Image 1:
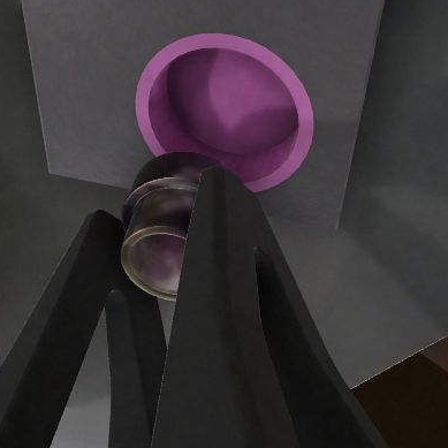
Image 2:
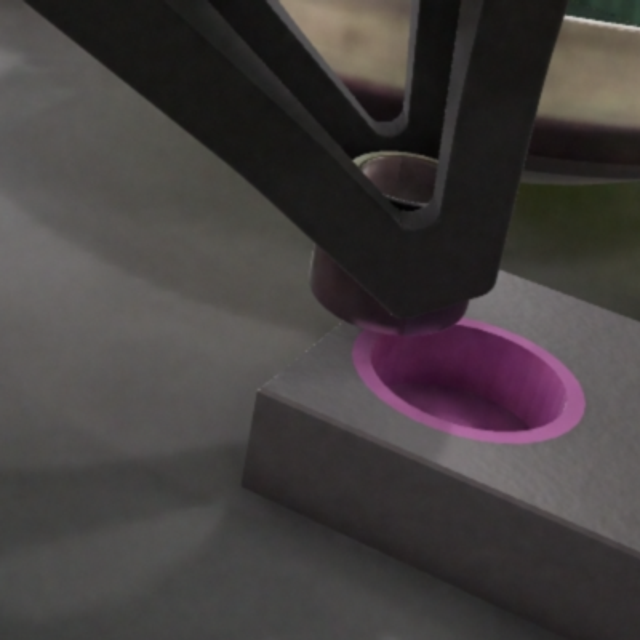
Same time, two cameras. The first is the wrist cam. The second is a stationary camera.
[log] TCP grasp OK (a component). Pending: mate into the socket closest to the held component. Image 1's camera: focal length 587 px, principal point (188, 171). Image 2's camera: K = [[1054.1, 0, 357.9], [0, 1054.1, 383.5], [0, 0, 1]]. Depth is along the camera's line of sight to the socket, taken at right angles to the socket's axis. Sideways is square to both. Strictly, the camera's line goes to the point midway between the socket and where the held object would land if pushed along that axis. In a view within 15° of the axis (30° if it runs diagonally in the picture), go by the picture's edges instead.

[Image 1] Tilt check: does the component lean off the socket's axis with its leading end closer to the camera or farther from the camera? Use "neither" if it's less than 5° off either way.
neither
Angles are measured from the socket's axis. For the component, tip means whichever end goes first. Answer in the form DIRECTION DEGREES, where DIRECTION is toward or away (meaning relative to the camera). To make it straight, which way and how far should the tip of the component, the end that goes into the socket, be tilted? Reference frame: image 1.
toward 1.8
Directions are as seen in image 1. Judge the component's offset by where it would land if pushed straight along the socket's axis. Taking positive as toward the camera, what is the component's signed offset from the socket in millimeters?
-17.0 mm
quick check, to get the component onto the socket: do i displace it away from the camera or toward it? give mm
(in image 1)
toward the camera, 17.0 mm
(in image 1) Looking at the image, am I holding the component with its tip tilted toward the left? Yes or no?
Yes
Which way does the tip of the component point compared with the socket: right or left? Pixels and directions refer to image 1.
Left
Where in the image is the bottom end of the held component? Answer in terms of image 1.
(191, 200)
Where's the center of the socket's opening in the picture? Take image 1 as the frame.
(221, 120)
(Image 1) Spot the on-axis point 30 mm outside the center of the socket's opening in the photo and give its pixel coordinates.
(172, 217)
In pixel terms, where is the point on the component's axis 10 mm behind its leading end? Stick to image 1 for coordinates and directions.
(180, 232)
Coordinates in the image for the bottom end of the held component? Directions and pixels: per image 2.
(387, 292)
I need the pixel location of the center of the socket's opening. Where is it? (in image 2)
(468, 372)
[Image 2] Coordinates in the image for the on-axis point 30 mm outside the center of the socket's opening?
(524, 183)
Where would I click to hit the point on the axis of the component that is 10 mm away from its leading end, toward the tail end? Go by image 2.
(399, 234)
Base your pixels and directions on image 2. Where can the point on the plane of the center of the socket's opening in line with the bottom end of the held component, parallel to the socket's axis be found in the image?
(380, 322)
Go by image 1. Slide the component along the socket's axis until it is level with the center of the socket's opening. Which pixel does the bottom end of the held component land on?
(198, 185)
